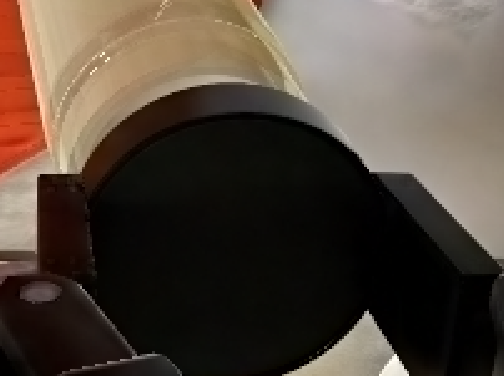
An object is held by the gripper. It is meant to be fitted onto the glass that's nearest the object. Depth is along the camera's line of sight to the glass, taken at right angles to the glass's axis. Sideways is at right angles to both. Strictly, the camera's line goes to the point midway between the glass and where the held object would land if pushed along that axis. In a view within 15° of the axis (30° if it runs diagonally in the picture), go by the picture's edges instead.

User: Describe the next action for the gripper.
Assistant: Swing the object's rear end 9° away from the camera, pivoting on its leading end. Shift the object 3.7 mm toward the camera. Then guide it straight on.

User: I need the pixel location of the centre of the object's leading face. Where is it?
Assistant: (218, 221)

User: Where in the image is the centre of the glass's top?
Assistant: (195, 175)

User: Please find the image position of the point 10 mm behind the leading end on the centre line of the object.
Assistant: (229, 252)

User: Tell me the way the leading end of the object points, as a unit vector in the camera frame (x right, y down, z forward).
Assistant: [-0.03, -0.41, 0.91]

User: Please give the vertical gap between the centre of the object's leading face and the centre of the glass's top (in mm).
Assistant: 9.3 mm

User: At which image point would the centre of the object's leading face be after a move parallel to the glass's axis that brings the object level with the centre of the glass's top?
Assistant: (204, 189)

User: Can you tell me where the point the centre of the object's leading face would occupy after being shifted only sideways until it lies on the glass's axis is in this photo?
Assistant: (208, 206)
